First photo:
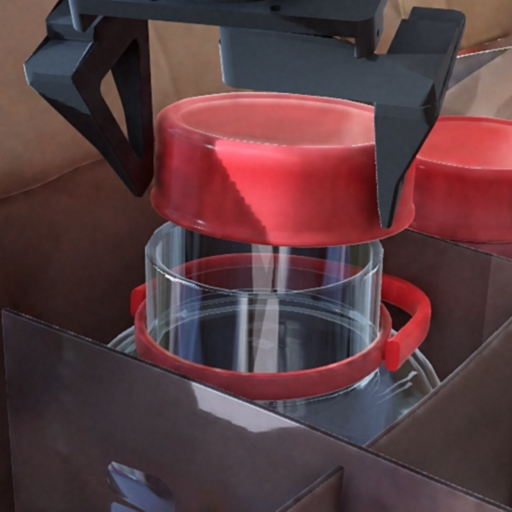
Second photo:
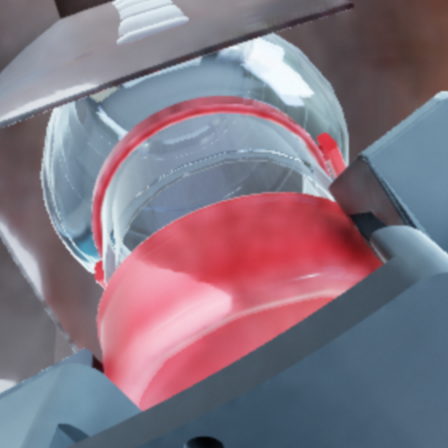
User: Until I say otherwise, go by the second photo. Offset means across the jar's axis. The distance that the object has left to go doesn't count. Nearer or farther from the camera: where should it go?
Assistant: nearer
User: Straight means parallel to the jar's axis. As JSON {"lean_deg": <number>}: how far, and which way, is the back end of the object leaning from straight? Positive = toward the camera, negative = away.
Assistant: {"lean_deg": -4}
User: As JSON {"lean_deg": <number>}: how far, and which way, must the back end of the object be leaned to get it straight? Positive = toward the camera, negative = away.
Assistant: {"lean_deg": 4}
